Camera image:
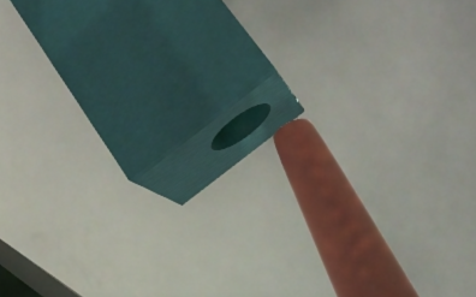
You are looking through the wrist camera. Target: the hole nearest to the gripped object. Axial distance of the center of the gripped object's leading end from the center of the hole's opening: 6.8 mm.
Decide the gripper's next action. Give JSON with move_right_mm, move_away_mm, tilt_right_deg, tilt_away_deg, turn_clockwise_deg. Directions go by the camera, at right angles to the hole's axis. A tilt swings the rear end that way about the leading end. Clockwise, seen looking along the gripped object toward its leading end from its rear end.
{"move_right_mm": -6.0, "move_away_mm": 8.0, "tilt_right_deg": 10, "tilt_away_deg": 9, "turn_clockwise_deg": 0}
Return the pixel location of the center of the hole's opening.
(241, 127)
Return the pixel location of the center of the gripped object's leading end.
(289, 125)
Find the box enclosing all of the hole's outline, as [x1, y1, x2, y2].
[210, 103, 270, 150]
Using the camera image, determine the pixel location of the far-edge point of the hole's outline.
(248, 135)
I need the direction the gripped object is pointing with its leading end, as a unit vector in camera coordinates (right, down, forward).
[-0.37, -0.78, 0.51]
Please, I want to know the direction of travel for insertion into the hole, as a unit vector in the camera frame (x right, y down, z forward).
[-0.56, -0.74, 0.38]
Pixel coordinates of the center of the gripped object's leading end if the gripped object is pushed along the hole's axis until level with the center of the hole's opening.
(262, 90)
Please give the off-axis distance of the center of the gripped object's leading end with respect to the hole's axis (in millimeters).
10.0 mm
